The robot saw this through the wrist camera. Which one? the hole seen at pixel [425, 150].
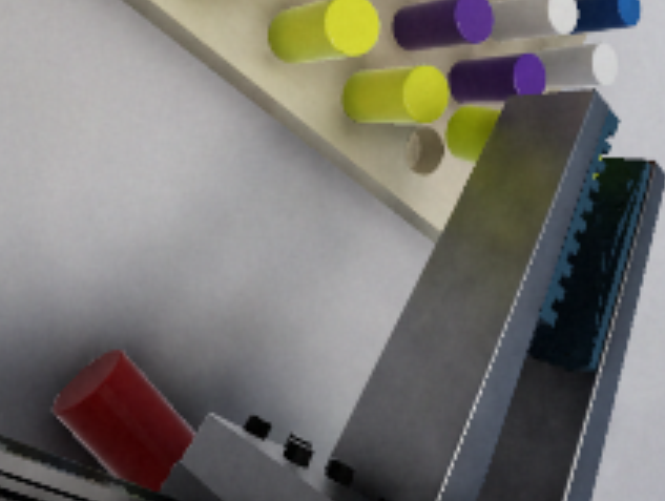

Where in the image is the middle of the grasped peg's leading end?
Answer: [467, 132]
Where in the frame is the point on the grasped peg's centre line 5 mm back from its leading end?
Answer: [478, 135]
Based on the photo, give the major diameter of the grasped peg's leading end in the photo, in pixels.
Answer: 56
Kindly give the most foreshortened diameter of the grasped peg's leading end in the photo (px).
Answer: 44
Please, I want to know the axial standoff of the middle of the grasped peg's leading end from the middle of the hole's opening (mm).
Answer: 27.4
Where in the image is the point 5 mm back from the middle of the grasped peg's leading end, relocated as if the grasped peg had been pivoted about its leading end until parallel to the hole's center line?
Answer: [479, 133]
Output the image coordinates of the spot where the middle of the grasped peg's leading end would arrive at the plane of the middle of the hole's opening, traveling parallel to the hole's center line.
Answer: [405, 131]
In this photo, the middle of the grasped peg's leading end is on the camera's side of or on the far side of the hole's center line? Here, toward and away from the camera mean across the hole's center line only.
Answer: camera's side
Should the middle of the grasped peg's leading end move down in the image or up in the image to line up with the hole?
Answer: down
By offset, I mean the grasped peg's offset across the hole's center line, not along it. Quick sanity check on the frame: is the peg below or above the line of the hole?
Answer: Above
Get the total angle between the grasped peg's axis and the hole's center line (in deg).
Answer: 8
